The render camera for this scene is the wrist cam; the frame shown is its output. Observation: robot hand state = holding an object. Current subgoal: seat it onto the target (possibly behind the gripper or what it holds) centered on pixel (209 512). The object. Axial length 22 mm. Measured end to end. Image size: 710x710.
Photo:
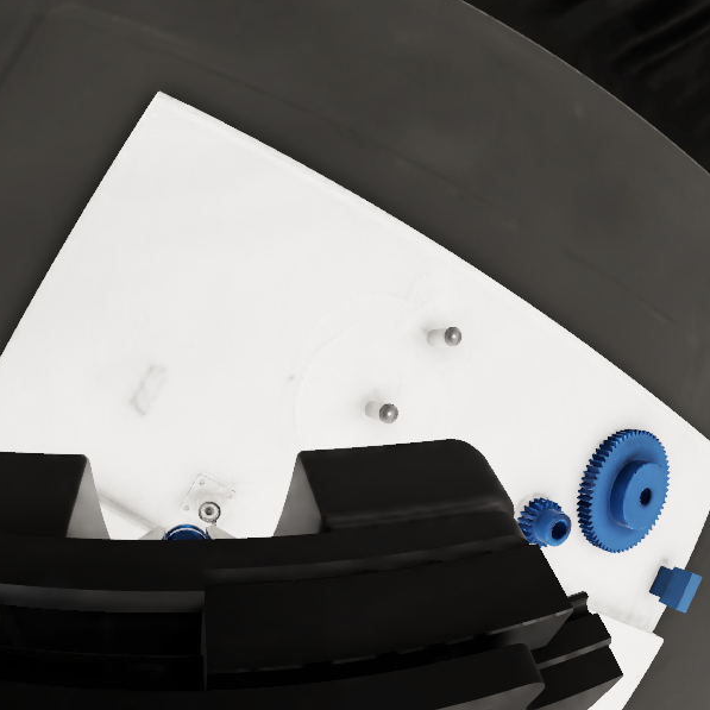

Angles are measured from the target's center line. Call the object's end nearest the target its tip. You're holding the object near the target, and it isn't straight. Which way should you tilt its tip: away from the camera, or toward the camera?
toward
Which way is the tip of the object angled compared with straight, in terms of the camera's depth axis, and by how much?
Away from the camera, 12°
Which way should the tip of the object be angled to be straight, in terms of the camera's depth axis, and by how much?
Toward the camera, 12°
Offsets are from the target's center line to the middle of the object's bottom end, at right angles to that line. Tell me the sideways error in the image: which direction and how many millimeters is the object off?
Left, 8.9 mm
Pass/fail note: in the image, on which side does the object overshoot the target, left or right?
Left
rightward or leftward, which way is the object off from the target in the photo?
leftward
